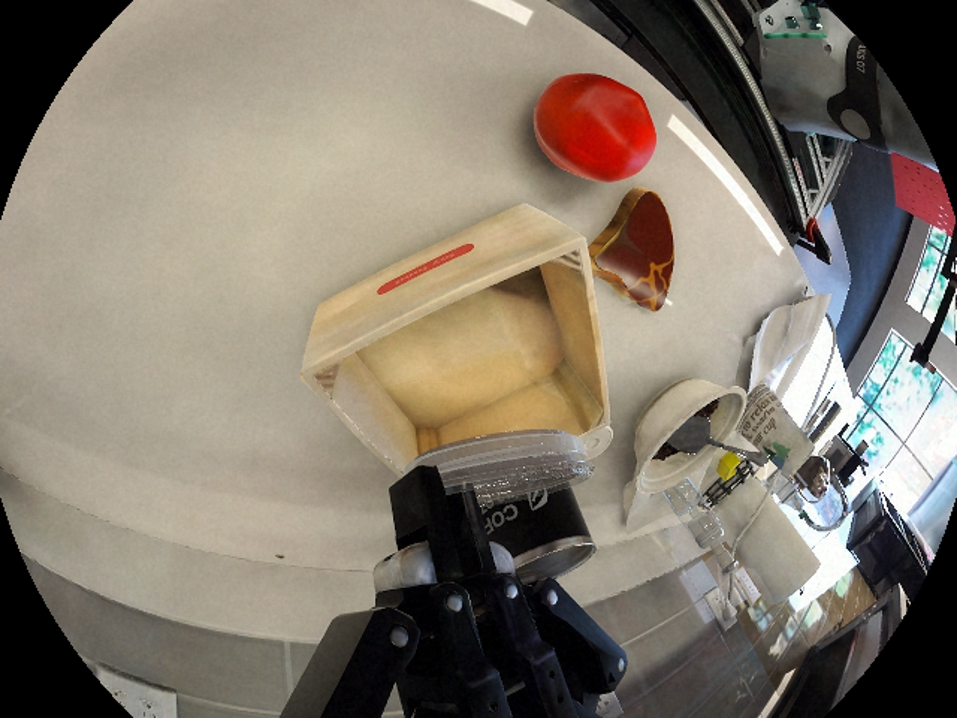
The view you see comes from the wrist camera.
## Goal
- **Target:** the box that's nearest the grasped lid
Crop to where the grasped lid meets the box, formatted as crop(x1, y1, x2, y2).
crop(130, 70, 650, 590)
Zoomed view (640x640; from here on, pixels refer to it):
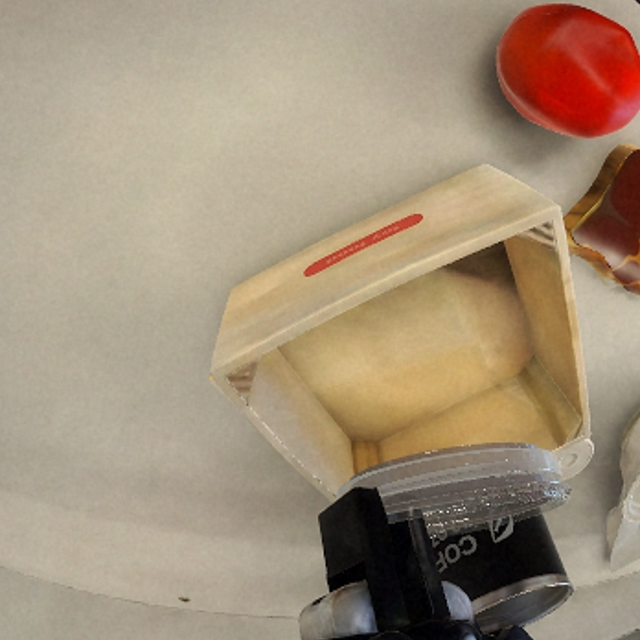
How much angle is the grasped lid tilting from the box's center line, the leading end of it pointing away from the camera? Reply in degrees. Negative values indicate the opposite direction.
-23
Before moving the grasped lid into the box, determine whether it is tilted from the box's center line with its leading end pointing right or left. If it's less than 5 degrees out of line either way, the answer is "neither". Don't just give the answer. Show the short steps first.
Leading end at [446, 475]
10 mm back along its center line: [451, 503]
If it were straight, that would be at [455, 498]
The difference has a component of 6.0 px left
At about 3.0 px/mm, that's 6.0 / 3.0 = 2.0 mm
Its tail end leans asin(2.0 / 10) = 12° that way, so its leading end points right
Final answer: right
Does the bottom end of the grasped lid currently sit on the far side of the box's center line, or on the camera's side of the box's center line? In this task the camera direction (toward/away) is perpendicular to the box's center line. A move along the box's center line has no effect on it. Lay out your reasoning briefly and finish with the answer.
Leading end at [446, 475], box at [442, 414]
Gap along the axis ≈ 34.2 mm
Pushed straight in, it lands at [422, 409]
Its miss has a component of 11.4 px towards the camera
Scale that way ≈ 1.72 px/mm
Offset = 11.4 / 1.72 = 6.6 mm
Final answer: camera's side
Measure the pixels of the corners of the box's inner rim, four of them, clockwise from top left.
[222, 373], [550, 218], [584, 434], [372, 531]
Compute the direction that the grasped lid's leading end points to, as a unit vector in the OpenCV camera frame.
[-0.15, -0.86, 0.48]
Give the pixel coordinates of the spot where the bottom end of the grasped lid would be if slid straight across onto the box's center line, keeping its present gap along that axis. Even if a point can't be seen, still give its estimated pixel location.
[469, 477]
